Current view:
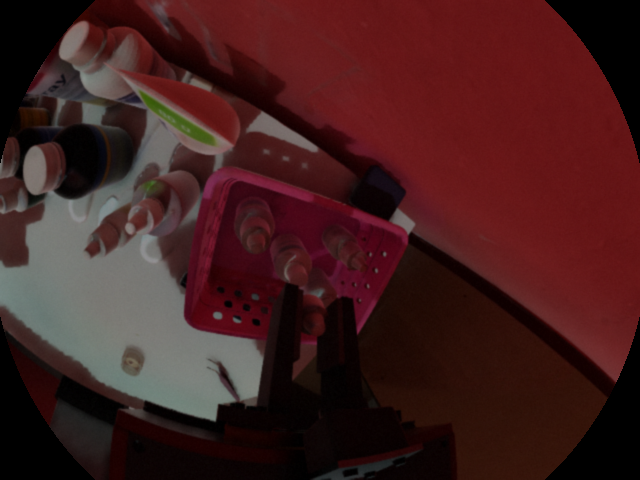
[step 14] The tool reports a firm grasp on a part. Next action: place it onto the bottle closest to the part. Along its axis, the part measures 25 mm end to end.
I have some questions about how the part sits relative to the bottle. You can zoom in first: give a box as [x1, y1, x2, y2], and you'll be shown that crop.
[250, 240, 370, 360]
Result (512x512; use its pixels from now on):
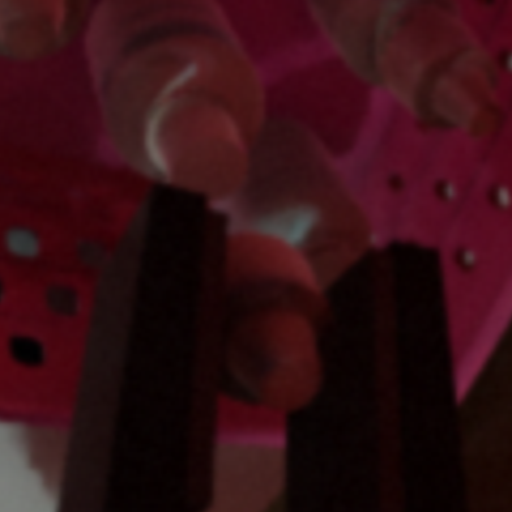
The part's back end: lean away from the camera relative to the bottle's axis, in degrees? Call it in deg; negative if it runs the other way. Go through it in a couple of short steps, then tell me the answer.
If it were straight, the part would be seen about 43° from end-on
It's seen about 27° from end-on
Its back end leans 43 - 27 = 16° closer to the camera, so its leading end points farther from the camera
=> -16
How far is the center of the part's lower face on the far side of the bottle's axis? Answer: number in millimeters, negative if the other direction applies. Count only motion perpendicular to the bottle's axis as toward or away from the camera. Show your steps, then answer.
Leading end at (242, 296), bottle at (210, 171)
Gap along the axis ≈ 34.2 mm
Pushed straight on, it lands at (190, 165)
Its miss has a component of 12.5 px closer to the camera
Scale that way ≈ 4.92 px/mm
Offset = 12.5 / 4.92 = 2.5 mm
=> -2.5
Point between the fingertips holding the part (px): (261, 273)
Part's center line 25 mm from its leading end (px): (289, 384)
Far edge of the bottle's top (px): (221, 201)
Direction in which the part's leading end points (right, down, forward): [-0.26, -0.12, 0.96]
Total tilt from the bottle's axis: 16 degrees
